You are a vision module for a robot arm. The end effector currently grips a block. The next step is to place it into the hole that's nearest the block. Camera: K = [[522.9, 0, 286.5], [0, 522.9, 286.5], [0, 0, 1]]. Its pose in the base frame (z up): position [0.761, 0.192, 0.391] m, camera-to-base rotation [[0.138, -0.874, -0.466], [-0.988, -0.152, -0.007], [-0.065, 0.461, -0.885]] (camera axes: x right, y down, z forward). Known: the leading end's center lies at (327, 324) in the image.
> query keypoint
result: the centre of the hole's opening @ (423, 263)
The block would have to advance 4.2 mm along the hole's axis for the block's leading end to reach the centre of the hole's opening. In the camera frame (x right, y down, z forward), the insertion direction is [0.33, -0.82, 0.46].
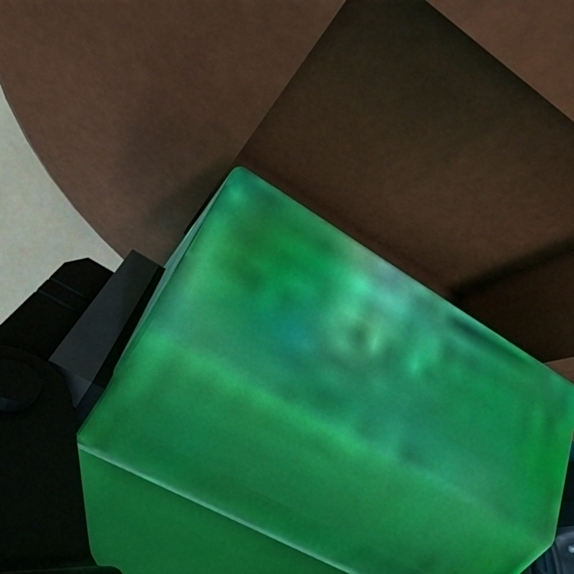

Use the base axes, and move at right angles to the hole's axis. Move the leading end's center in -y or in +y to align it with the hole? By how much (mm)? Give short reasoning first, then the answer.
Move right ≈ 12.2 mm, along [-0.05, -0.98, 0.21]
Move away from the camera ≈ -22.4 mm, along [-0.83, -0.07, -0.55]
y: 12.2 × -0.98 + -22.4 × -0.07 = -10.4 mm
Final answer: -y, 10.4 mm
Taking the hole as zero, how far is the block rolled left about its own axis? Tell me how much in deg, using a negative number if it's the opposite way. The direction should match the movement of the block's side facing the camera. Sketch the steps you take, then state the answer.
Across its leading end, its midline runs from (183, 237) to (451, 398)
Matched to the hole, that would run from (184, 237) to (450, 398)
So it's rolled about 1° left
Final answer: 1
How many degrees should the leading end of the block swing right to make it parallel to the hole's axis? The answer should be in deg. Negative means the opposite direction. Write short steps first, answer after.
Leading end at (327, 324)
30 mm back along its center line: (264, 477)
If it were straight, that would be at (273, 480)
The difference has a component of 10.6 px left
At about 6.03 px/mm, that's 10.6 / 6.03 = 1.8 mm
Its back end leans asin(1.8 / 30) = 3° that way, so its leading end points right
Final answer: -3
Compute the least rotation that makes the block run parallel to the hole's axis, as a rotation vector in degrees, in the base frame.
[3, 3, 1]
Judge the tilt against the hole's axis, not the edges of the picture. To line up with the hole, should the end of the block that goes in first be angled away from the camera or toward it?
away
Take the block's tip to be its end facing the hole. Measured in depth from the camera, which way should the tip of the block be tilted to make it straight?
Away from the camera
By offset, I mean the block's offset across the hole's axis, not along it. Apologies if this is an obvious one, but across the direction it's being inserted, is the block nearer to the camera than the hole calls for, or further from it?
further
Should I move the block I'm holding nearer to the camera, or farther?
I should move it nearer.
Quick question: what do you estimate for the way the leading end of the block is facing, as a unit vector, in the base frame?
[0.59, -0.26, -0.76]
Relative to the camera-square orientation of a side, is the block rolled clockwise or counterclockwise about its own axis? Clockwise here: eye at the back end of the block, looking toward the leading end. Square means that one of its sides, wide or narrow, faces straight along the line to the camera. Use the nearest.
clockwise
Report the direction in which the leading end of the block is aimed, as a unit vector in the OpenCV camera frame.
[0.39, -0.83, 0.40]
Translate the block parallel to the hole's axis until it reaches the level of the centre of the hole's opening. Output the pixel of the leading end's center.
(334, 305)
